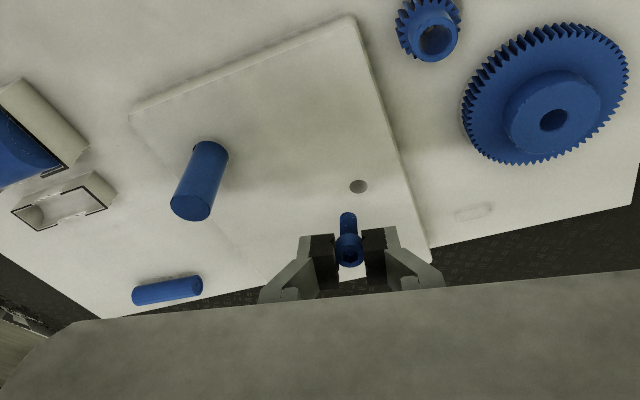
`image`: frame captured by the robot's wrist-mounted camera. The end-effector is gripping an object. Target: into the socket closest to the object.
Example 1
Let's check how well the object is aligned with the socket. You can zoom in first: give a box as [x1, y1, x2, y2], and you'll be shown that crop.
[270, 140, 420, 290]
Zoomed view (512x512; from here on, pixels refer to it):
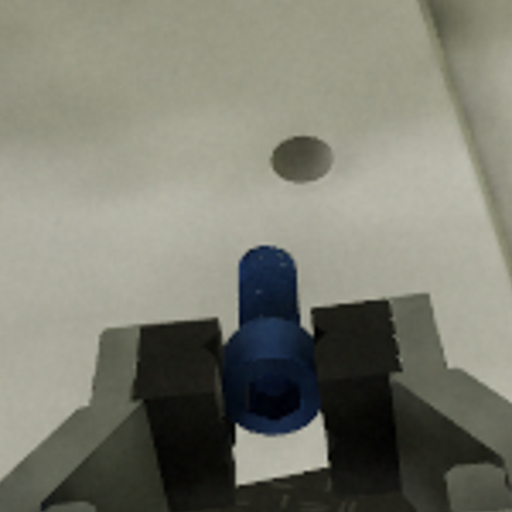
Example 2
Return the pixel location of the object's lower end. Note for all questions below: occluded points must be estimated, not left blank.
[267, 267]
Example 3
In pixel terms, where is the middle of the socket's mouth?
[302, 160]
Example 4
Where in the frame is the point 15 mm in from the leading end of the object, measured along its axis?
[270, 332]
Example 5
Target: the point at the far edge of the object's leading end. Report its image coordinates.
[268, 291]
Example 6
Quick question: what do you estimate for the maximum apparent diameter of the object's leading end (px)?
58
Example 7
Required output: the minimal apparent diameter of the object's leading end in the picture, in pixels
48
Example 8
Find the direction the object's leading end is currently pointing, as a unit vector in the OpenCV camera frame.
[0.04, -0.52, 0.85]
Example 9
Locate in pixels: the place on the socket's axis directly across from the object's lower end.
[307, 240]
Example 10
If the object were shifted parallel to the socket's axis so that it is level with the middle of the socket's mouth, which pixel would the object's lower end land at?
[264, 187]
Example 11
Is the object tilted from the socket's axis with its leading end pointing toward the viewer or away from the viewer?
Away
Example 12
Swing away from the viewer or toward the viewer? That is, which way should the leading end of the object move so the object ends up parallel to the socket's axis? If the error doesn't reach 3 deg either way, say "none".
Toward
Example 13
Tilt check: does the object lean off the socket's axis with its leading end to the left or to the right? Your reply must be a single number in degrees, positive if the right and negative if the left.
-1
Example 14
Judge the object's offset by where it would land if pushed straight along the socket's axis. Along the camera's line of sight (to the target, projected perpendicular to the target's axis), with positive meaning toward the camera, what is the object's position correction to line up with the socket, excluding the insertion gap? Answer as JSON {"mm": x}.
{"mm": 4.9}
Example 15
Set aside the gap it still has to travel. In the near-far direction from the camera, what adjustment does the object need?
Move it nearer the camera.
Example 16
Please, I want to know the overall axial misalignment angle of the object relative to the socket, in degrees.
12
